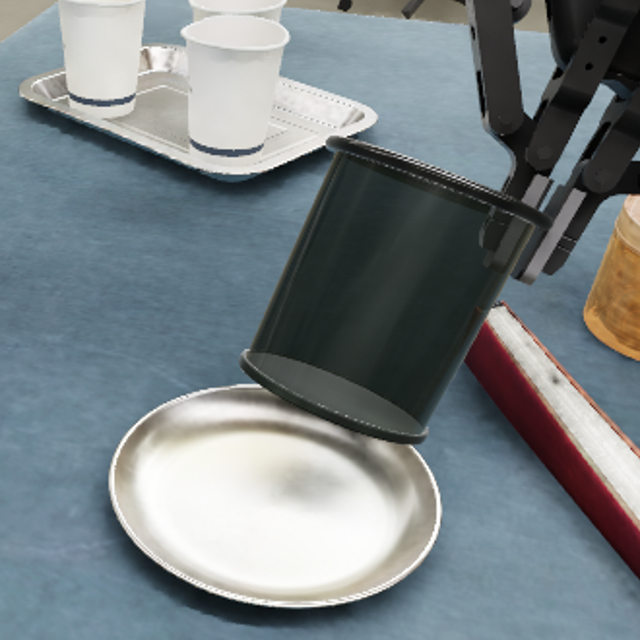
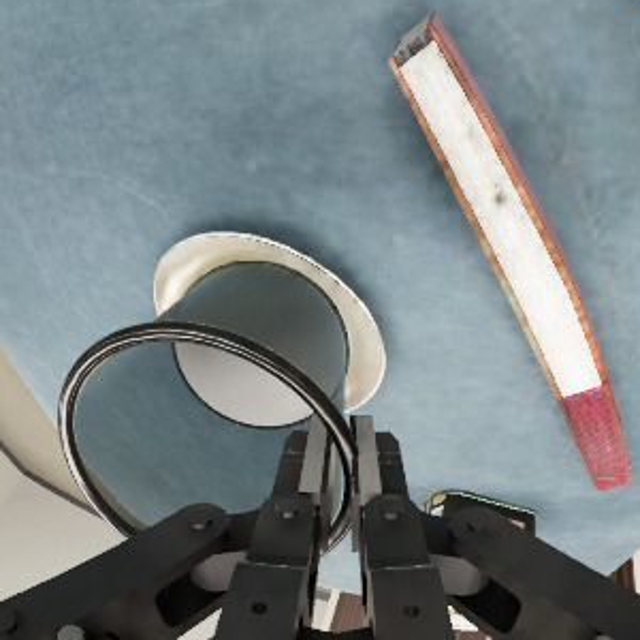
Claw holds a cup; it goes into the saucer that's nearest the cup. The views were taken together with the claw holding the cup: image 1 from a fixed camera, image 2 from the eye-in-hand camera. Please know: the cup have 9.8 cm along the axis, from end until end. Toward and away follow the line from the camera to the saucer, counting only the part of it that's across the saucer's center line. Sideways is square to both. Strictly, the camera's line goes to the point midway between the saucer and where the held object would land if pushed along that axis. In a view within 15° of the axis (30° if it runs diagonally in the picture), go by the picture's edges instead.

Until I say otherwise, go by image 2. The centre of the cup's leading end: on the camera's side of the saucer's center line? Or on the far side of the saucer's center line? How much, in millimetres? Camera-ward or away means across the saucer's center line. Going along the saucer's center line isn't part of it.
31.1 mm to the camera's side

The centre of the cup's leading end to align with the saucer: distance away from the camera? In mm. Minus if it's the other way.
+31.1

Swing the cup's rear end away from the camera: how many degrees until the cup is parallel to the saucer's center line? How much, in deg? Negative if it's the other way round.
+27

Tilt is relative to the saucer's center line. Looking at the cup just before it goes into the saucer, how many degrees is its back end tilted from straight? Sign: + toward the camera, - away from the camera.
+27°

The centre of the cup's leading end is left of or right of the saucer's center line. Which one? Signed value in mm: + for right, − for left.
+1.2

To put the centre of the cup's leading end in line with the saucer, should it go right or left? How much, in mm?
1.2 mm left
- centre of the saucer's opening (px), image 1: [272, 480]
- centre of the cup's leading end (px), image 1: [330, 399]
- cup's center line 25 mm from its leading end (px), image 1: [355, 345]
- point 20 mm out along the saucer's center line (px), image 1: [278, 444]
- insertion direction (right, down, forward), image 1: [-0.02, 0.76, 0.65]
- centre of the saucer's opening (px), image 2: [259, 341]
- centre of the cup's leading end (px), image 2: [258, 348]
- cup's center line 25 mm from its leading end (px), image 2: [245, 370]
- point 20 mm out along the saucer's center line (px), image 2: [245, 366]
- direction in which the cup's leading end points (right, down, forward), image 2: [0.04, -0.13, 0.99]
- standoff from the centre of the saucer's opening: 28.6 mm
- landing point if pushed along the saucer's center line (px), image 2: [279, 308]
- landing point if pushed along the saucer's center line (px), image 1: [319, 451]

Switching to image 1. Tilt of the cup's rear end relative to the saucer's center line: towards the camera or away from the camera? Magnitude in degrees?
23° away

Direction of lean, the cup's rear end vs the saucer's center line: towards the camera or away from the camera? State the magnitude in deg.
23° away

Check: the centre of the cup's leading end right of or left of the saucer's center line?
right

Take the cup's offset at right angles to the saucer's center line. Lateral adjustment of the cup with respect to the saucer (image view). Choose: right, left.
Left
